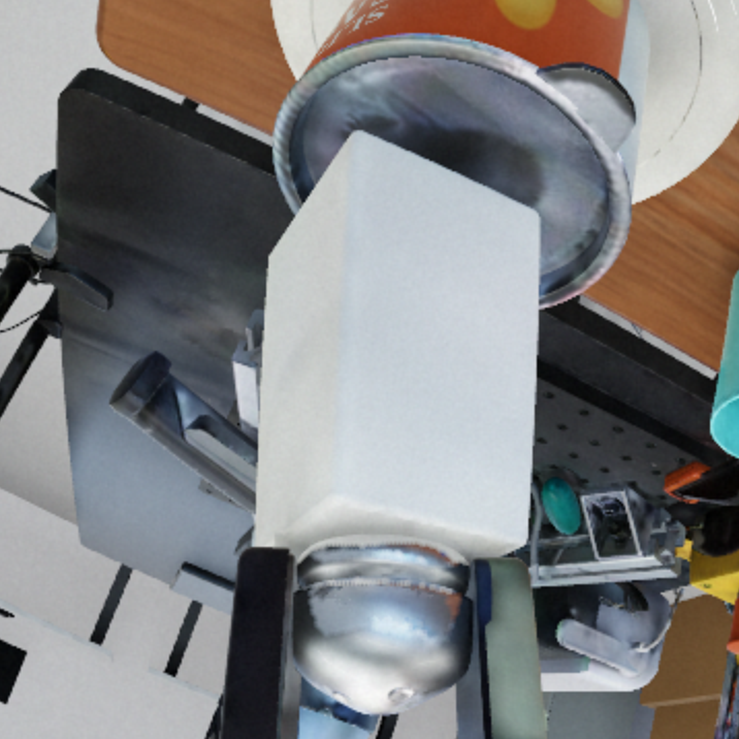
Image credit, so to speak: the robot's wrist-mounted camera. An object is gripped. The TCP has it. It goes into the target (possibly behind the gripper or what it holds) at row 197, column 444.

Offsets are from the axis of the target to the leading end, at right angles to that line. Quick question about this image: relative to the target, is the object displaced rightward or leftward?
It's displaced leftward.

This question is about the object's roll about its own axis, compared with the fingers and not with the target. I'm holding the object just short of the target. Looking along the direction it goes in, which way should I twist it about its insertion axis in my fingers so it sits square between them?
Counterclockwise

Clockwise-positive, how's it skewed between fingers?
+25°

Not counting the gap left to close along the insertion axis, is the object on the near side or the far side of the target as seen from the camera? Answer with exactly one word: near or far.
far

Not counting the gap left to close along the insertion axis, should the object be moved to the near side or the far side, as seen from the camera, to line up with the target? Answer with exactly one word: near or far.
near

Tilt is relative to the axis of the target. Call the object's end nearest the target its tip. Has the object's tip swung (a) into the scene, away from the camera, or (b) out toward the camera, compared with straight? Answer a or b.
a

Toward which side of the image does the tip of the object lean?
Left
